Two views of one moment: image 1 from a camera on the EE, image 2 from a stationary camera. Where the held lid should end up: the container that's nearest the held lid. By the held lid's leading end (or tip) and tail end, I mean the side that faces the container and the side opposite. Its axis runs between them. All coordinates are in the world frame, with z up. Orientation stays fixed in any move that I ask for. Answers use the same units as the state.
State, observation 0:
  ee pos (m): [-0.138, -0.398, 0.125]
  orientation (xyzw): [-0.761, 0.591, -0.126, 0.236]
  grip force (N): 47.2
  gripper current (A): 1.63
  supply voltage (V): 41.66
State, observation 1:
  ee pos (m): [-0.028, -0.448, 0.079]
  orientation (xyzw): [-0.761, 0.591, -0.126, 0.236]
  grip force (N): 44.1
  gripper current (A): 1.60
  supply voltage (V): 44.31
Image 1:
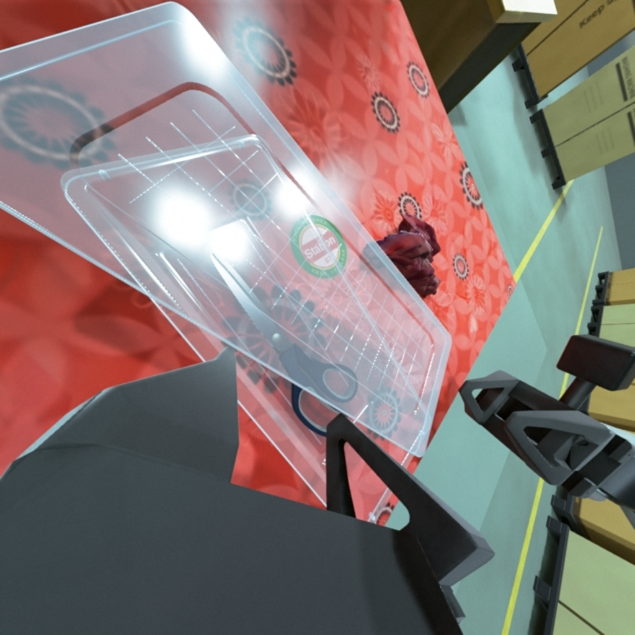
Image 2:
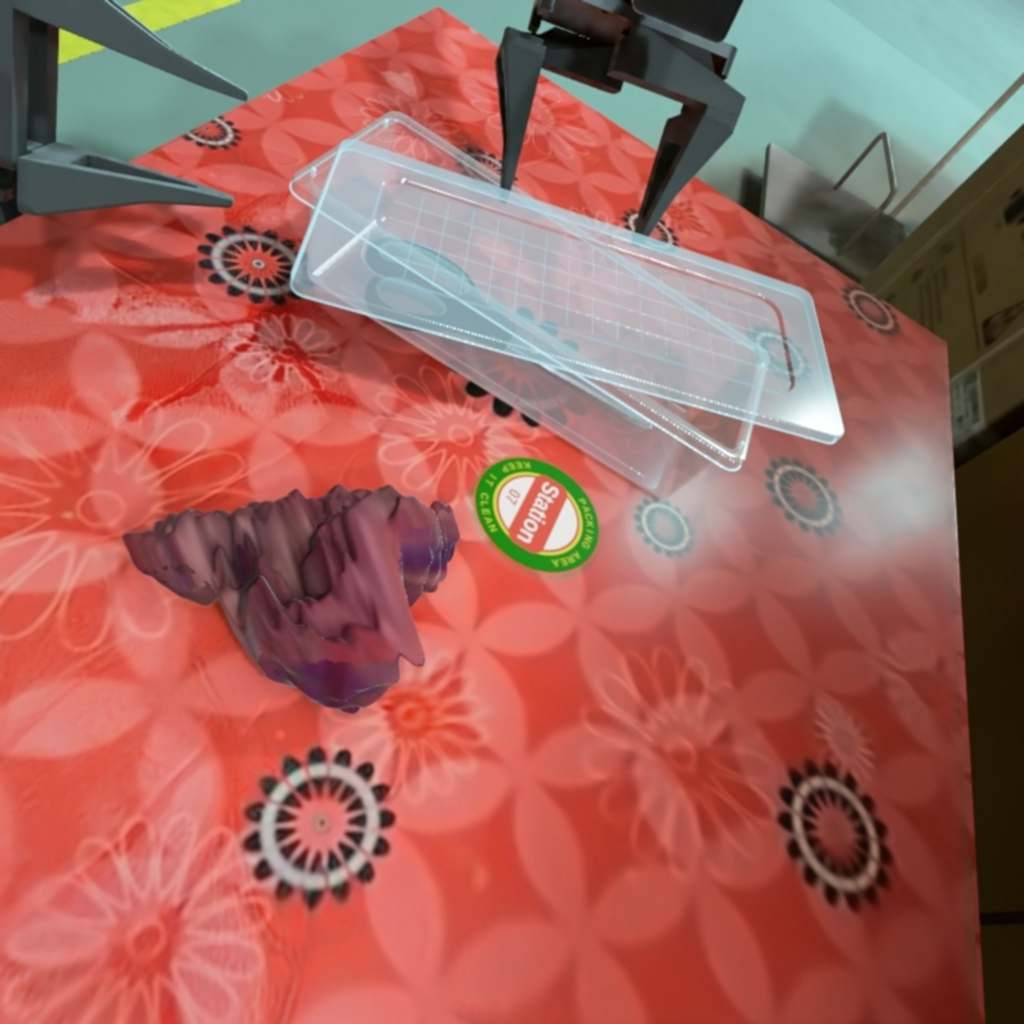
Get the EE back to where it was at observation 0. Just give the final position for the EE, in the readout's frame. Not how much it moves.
[-0.138, -0.398, 0.125]

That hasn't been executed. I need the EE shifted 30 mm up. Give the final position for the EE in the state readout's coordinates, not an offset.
[-0.028, -0.448, 0.109]
